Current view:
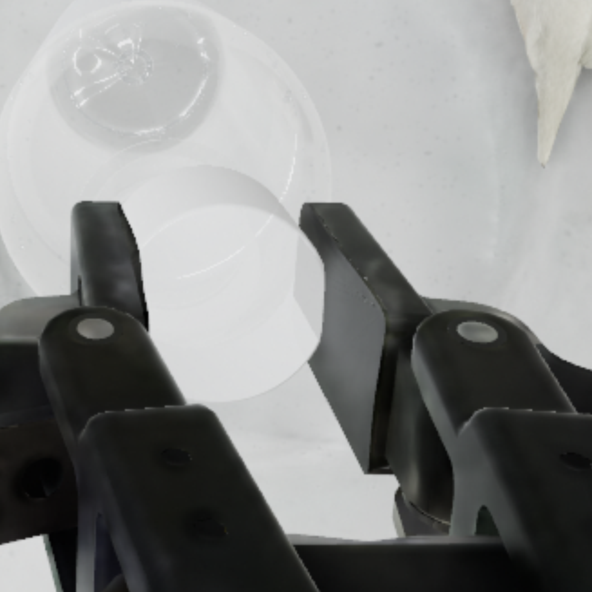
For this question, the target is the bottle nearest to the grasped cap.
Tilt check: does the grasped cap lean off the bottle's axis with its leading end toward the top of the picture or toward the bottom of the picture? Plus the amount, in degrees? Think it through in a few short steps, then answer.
Leading end at [200, 258]
10 mm back along its center line: [212, 284]
If it were straight, that would be at [205, 277]
The difference has a component of 6.9 px toward the bottom of the picture
At about 6.77 px/mm, that's 6.9 / 6.77 = 1.0 mm
Its rear end leans asin(1.0 / 10) = 6° that way, so its leading end points toward the top of the picture
Answer: 6° up
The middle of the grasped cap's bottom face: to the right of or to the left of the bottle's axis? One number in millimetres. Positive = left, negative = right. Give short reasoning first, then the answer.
Leading end at [200, 258], bottle at [169, 236]
Gap along the axis ≈ 18.8 mm
Pushed straight on, it lands at [191, 227]
Its miss has a component of 21.6 px right
Scale that way ≈ 5.99 px/mm
Offset = 21.6 / 5.99 = 3.6 mm
Answer: -3.6
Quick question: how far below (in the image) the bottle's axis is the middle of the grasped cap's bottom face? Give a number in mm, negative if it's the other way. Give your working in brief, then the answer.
Leading end at [200, 258], bottle at [169, 236]
Gap along the axis ≈ 18.8 mm
Pushed straight on, it lands at [191, 227]
Its miss has a component of 9.6 px toward the top of the picture
Scale that way ≈ 5.78 px/mm
Offset = 9.6 / 5.78 = 1.7 mm
Answer: -1.7
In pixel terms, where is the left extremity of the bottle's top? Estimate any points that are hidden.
[71, 233]
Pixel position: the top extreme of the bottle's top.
[171, 140]
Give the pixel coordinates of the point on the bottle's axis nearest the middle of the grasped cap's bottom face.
[175, 268]
